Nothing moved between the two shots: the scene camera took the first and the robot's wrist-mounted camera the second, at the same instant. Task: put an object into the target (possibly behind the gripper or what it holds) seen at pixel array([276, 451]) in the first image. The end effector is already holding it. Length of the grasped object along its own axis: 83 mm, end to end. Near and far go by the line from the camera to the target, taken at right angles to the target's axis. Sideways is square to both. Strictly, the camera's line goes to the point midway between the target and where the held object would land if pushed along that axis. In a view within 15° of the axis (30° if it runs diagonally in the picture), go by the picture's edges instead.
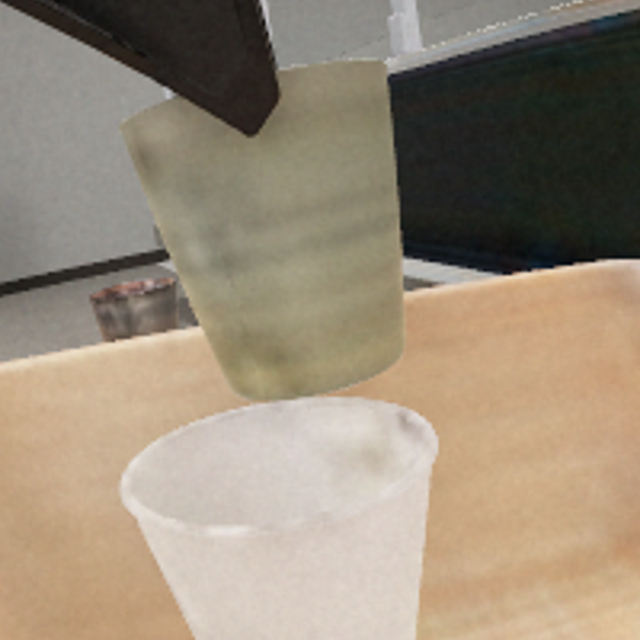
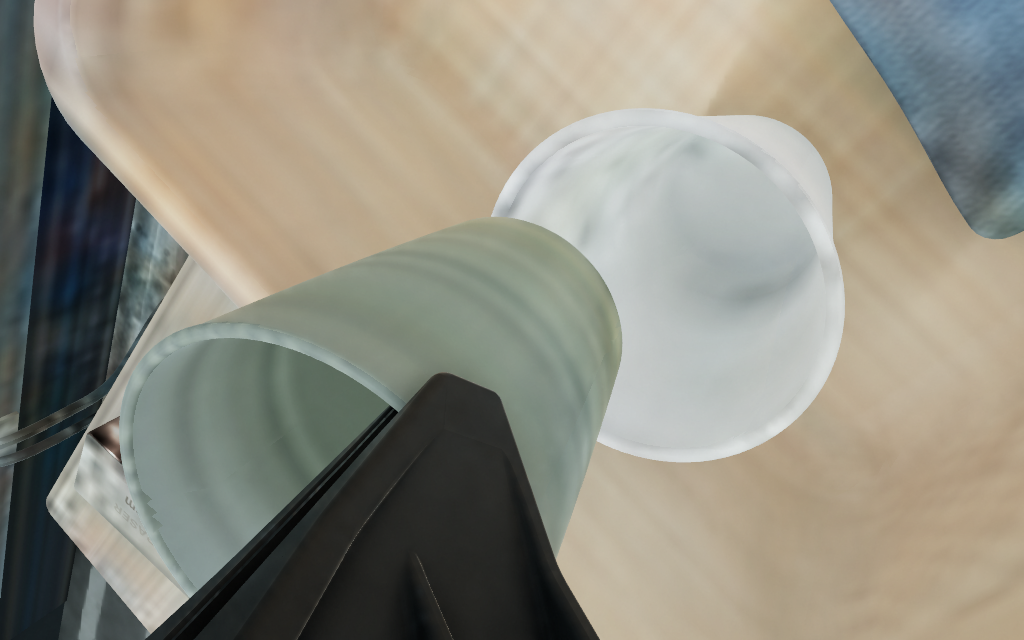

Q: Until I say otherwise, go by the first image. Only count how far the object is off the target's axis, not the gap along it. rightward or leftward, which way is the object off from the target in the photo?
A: rightward

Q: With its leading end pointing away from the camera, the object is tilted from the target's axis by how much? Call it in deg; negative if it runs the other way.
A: -1

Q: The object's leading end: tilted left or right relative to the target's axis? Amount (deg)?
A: Right, 5°

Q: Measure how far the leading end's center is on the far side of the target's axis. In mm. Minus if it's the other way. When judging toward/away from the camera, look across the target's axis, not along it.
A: 21.8

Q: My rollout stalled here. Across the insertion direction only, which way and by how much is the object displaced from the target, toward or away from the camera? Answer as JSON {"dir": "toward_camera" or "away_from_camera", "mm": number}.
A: {"dir": "away_from_camera", "mm": 21.8}
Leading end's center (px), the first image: [318, 370]
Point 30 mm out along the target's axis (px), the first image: [259, 346]
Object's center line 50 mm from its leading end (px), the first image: [278, 205]
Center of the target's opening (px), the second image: [644, 299]
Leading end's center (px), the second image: [517, 320]
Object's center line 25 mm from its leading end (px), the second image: [469, 370]
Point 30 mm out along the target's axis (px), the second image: [595, 346]
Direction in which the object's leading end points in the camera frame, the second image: [0.42, -0.43, 0.80]
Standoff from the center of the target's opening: 14.4 mm
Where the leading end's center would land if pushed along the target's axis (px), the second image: [543, 300]
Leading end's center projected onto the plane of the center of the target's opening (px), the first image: [324, 415]
